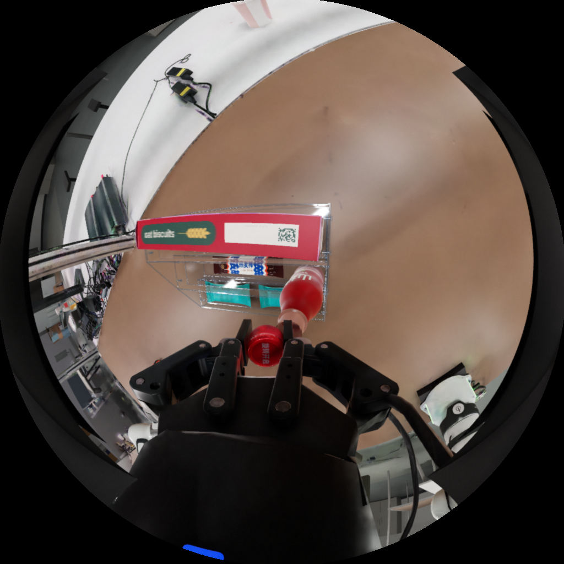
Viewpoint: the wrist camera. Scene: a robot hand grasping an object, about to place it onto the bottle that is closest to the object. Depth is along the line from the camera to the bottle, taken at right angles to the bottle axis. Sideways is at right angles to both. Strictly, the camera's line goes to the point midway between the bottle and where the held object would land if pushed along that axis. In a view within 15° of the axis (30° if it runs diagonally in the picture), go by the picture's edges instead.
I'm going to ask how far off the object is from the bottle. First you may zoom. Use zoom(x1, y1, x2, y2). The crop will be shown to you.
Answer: zoom(230, 290, 330, 390)
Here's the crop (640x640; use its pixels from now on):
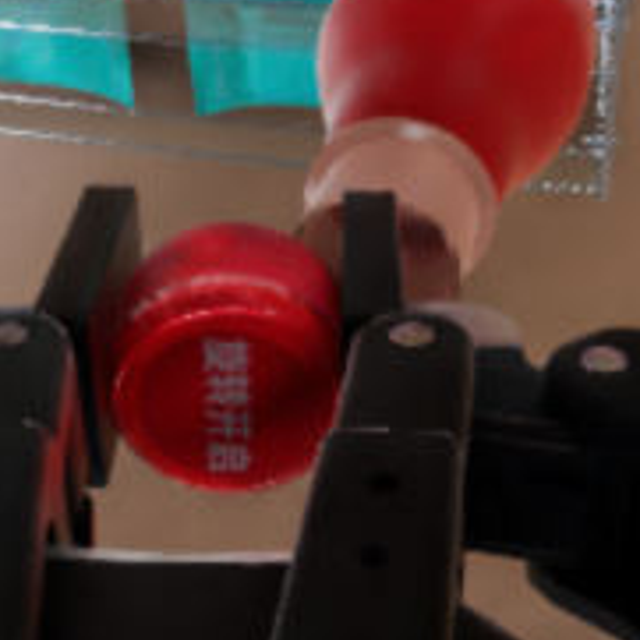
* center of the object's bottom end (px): [235, 320]
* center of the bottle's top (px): [374, 269]
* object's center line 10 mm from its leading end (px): [231, 363]
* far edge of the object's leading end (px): [199, 407]
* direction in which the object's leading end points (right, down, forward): [-0.02, -0.23, 0.97]
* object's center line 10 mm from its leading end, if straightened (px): [209, 365]
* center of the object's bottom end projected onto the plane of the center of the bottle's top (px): [277, 245]
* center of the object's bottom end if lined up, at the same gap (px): [342, 348]

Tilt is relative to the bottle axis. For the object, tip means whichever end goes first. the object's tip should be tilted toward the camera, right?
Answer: yes

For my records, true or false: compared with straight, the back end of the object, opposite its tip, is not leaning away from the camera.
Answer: True
